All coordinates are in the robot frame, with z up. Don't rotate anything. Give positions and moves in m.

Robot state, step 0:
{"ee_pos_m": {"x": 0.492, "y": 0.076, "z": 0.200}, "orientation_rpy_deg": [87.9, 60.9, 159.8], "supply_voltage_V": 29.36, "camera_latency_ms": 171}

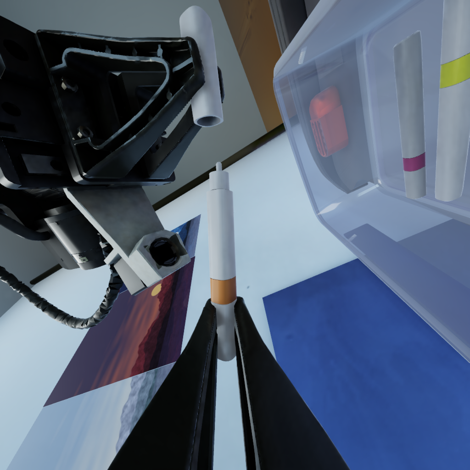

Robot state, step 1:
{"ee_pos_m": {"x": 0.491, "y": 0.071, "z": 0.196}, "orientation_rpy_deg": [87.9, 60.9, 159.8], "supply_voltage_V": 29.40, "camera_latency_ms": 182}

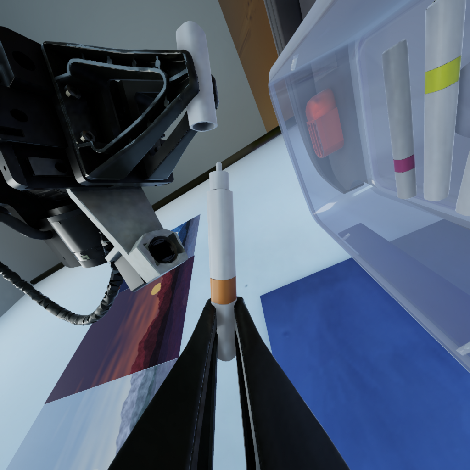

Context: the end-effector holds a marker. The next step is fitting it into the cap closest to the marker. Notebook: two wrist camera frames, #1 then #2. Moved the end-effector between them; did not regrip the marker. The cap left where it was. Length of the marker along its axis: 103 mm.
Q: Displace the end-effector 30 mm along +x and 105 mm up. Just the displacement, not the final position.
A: {"x": 0.030, "y": 0.000, "z": 0.105}
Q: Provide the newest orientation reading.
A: [87.9, 60.9, 159.8]
